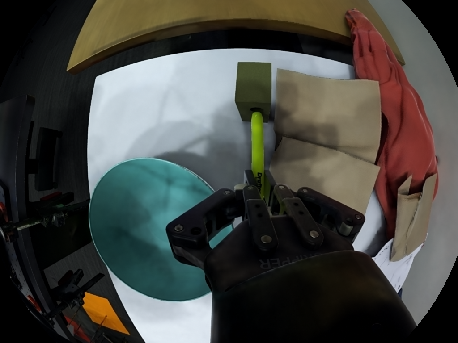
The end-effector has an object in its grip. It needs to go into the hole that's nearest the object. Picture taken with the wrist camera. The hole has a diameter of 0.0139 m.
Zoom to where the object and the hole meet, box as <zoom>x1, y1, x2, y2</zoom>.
<zoom>200, 70, 300, 170</zoom>
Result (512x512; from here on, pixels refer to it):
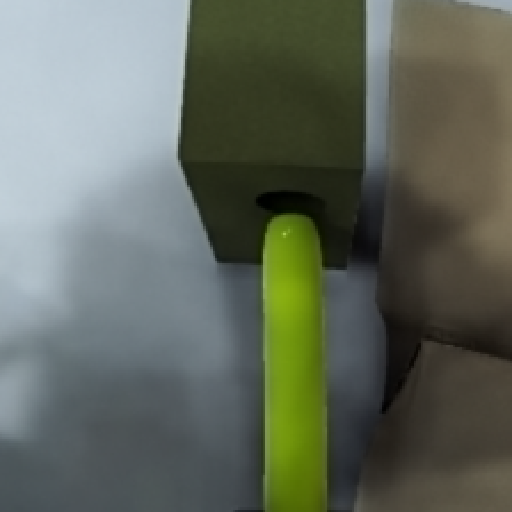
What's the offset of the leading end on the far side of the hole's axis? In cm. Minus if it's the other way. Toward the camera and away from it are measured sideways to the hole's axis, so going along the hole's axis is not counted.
0.48
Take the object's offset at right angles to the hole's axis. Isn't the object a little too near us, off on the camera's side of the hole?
No
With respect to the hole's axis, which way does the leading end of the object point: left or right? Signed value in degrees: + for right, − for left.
-5
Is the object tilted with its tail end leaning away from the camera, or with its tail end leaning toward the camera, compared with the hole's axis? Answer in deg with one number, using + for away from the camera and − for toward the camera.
-1
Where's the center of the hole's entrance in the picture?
[290, 203]
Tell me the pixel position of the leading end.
[291, 218]
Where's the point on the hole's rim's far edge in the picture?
[290, 214]
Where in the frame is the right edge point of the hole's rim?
[326, 205]
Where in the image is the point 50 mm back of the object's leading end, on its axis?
[296, 465]
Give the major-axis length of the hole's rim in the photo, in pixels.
71 px
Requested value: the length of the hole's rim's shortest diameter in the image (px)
24 px
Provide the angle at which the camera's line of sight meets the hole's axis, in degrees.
70°
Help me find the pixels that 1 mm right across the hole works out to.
5.1
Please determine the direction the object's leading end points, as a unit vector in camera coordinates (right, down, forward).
[0.00, -1.00, 0.00]
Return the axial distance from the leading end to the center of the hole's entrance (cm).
0.16 cm
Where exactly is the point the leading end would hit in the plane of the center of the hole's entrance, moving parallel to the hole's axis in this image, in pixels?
[291, 211]
